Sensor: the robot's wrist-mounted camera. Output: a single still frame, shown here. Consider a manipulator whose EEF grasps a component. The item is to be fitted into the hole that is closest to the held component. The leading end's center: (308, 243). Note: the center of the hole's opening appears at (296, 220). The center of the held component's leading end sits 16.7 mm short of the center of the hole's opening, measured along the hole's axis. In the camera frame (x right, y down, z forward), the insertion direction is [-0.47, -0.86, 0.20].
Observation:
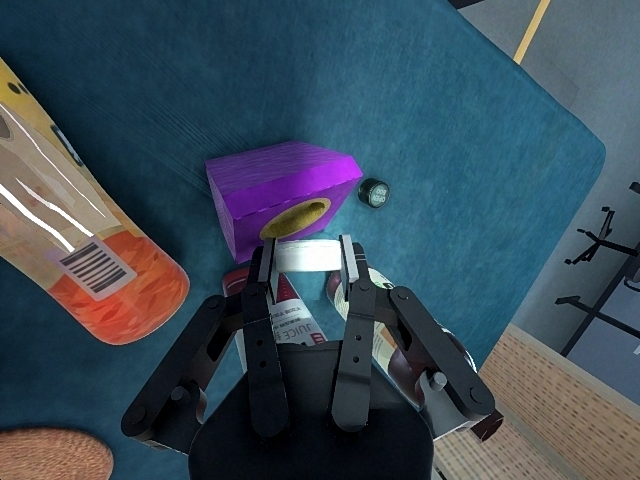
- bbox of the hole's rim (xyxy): [266, 202, 324, 237]
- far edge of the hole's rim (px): (300, 228)
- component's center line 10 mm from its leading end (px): (308, 259)
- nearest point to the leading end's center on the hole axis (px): (308, 243)
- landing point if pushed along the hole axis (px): (296, 220)
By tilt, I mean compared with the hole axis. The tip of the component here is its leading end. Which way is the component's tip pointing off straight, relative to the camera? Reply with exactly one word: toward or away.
toward
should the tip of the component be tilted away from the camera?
yes
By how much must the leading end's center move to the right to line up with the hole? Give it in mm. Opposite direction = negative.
0.0
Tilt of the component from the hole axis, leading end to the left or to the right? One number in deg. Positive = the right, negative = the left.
26
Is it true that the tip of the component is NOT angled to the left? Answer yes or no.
yes
